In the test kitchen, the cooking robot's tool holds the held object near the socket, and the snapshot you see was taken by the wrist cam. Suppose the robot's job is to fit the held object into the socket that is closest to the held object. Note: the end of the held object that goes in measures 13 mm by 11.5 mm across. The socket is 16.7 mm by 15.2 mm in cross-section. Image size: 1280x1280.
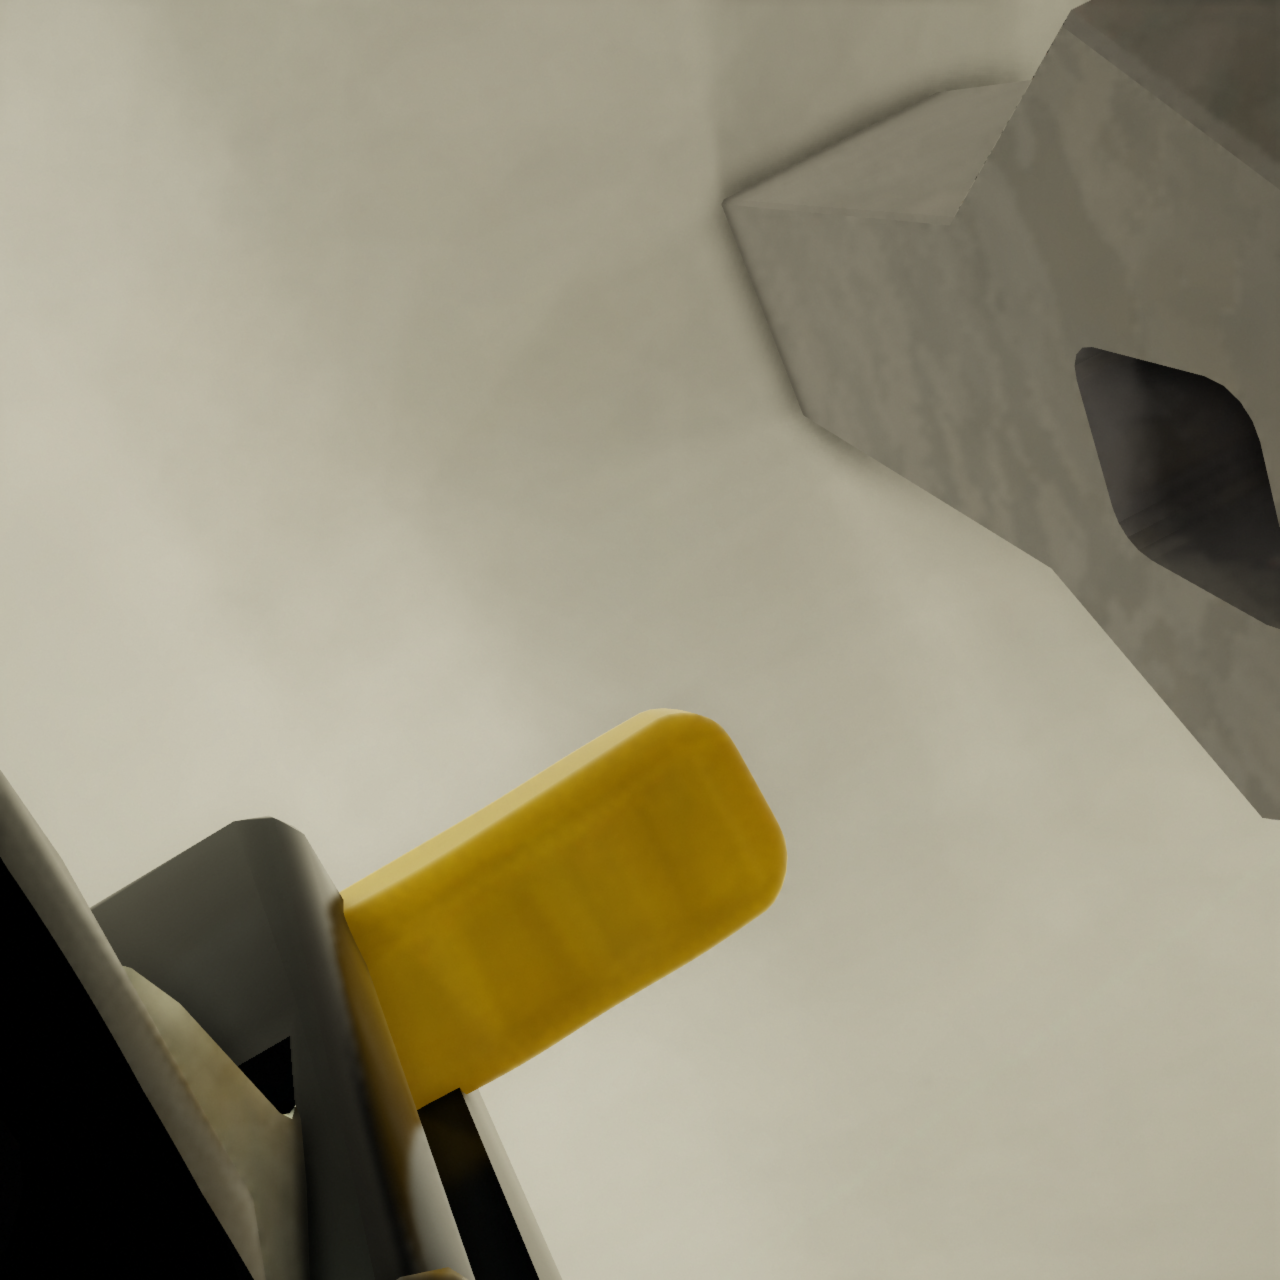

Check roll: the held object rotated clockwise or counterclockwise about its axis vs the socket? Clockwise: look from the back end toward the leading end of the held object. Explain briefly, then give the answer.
Across its leading end, its midline runs from [700, 695] to [790, 853]
Matched to the socket, that would run from [710, 702] to [779, 842]
So it's rolled about 22° counterclockwise
Final answer: counterclockwise

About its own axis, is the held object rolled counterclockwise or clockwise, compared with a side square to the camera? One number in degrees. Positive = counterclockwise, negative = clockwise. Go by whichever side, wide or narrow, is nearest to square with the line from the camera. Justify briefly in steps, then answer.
Across its leading end, its midline runs from [700, 695] to [790, 853]
Square to the camera, that would run from [698, 696] to [794, 854]
So it's rolled about 11° clockwise
Final answer: -11

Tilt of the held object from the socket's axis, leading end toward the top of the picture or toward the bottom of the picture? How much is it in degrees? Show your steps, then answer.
Leading end at [745, 774]
20 mm back along its center line: [428, 965]
If it were straight, that would be at [421, 943]
The difference has a component of 21.9 px toward the bottom of the picture
At about 18.67 px/mm, that's 21.9 / 18.67 = 1.2 mm
Its back end leans asin(1.2 / 20) = 3° that way, so its leading end points toward the top of the picture
Final answer: 3° up

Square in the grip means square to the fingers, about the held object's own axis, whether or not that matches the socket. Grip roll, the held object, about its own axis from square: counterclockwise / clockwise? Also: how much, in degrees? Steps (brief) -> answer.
Across its leading end, its midline runs from [700, 695] to [790, 853]
Square in the fingers, that would run from [709, 702] to [779, 842]
So it's rolled about 21° counterclockwise
Final answer: 21° counterclockwise

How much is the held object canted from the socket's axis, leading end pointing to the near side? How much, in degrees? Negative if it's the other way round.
-4

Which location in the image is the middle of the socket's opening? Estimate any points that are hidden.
[1177, 482]

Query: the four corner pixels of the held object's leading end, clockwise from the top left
[685, 692], [719, 700], [816, 870], [768, 838]

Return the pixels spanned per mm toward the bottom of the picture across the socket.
17.7

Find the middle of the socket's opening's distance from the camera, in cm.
7.8 cm

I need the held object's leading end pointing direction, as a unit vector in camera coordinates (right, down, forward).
[0.86, -0.50, 0.11]

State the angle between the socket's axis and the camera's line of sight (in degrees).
64

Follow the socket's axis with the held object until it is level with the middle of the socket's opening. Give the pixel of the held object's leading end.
[1209, 533]
